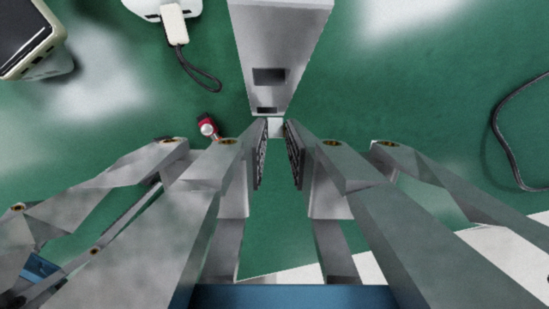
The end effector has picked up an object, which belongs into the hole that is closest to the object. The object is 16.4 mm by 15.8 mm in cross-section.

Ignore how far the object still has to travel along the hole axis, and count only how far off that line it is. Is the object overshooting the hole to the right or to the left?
right
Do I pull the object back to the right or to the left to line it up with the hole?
left
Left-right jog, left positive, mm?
4.3 mm
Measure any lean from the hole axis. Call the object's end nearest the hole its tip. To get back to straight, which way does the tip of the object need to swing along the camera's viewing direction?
Away from the camera
